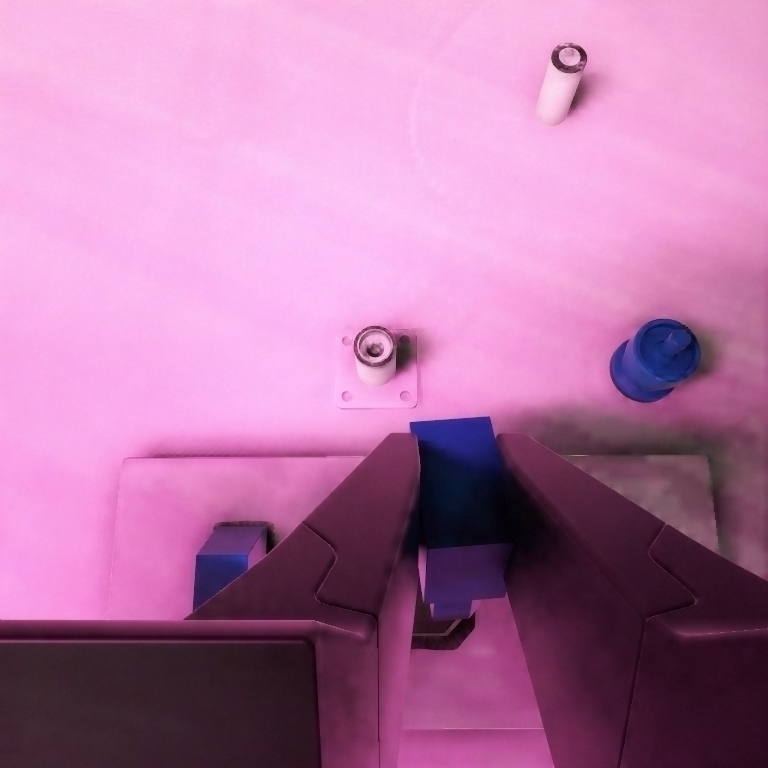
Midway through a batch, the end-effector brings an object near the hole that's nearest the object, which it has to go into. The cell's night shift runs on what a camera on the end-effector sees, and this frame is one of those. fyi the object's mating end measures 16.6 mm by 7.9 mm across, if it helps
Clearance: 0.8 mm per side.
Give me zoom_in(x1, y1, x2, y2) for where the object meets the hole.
zoom_in(310, 400, 600, 690)
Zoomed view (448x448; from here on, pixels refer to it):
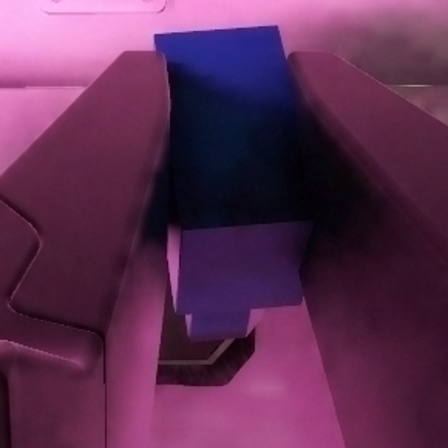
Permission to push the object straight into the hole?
No. Tilt the object's back end 27.0° toward the bottom of the picture, pivoting on its leading end. Roll it 5.0° clockwise, as seen from its back end. Shift the object 1 mm to the left and 2 mm toward the bottom of the picture. Then guide it straight in.
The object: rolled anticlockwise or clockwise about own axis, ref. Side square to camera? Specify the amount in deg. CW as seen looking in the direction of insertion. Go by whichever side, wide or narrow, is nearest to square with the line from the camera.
14.7° anticlockwise
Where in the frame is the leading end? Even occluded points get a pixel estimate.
(215, 264)
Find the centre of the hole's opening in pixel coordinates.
(196, 286)
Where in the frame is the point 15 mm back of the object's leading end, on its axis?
(224, 189)
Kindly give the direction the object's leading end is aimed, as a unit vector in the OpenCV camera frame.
[0.01, 0.67, 0.74]
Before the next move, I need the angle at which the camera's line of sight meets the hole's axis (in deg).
3.5
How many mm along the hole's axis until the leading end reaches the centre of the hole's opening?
Can't tell exactly when looking along the axis: probably 10 to 26 mm. A side view would help.
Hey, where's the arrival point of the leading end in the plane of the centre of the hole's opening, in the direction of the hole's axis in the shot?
(203, 267)
